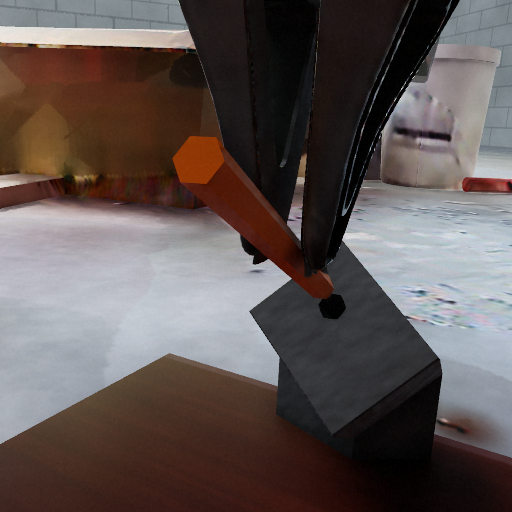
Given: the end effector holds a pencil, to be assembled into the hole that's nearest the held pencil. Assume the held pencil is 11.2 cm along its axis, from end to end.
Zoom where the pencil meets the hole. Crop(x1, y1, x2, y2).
crop(270, 230, 370, 330)
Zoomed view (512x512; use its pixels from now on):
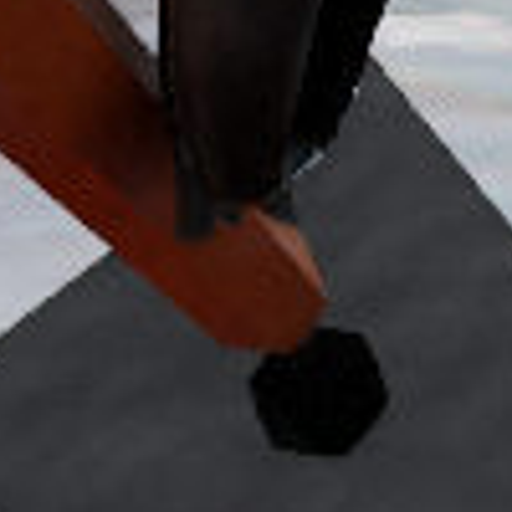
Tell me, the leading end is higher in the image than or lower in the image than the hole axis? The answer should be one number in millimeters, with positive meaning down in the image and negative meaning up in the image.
0.5
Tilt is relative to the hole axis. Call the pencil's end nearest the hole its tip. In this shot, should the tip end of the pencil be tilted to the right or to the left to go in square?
It should be tilted to the right.
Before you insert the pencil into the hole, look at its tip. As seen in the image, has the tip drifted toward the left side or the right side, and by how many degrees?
The left side, 2 degrees
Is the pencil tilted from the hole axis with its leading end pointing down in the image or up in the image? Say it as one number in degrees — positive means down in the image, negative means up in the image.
-5
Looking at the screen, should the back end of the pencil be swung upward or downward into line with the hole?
upward
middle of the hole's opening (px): (317, 391)
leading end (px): (311, 342)
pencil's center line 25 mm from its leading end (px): (238, 267)
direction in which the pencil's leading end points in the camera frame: [0.29, 0.24, 0.93]
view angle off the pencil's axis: 13°
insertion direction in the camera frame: [0.33, 0.31, 0.89]
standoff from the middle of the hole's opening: 15.1 mm
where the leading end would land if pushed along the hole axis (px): (355, 394)
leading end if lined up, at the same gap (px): (270, 338)
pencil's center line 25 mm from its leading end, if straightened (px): (219, 235)
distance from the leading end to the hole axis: 2.6 mm
